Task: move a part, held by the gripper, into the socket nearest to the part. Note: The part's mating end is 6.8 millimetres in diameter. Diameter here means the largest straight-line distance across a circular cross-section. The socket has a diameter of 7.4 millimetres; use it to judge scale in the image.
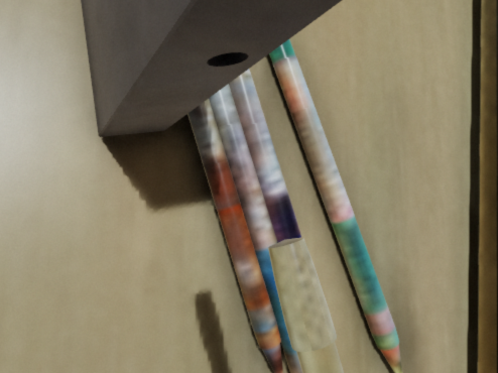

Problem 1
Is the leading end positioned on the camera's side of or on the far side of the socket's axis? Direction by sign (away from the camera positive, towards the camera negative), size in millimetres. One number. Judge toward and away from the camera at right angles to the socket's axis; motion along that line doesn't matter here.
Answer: -6.2
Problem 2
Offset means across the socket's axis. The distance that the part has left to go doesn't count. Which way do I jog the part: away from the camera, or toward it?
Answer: away
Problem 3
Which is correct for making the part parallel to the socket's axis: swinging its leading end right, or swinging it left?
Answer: right
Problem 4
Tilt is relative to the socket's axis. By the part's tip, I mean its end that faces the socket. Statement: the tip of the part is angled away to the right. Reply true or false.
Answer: false
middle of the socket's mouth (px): [227, 59]
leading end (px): [285, 239]
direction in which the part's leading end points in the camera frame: [-0.27, -0.95, 0.13]
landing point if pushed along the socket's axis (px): [250, 44]
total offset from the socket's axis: 7.5 mm
